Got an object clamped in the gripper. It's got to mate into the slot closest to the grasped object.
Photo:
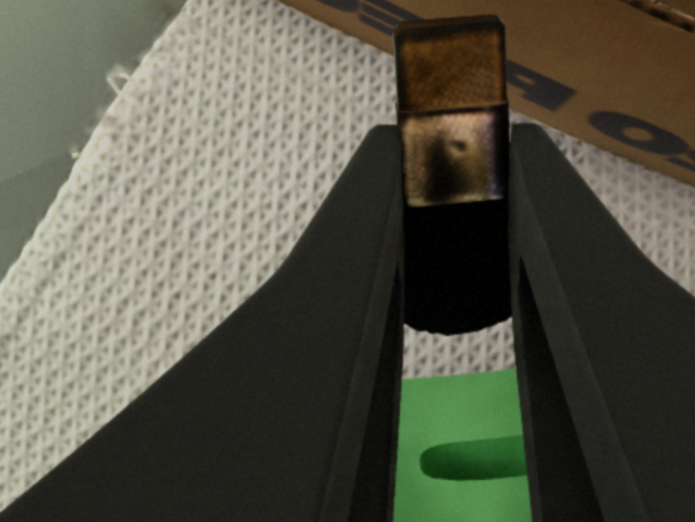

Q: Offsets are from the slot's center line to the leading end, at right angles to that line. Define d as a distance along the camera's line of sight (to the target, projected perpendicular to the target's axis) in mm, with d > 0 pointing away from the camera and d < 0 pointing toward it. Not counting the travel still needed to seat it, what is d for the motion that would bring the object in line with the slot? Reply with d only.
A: 1.9
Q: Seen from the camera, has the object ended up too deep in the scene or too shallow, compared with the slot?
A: Too shallow
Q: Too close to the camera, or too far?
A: Too close.
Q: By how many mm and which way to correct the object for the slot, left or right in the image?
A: 5.6 mm right
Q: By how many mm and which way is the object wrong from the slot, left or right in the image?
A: 5.6 mm left
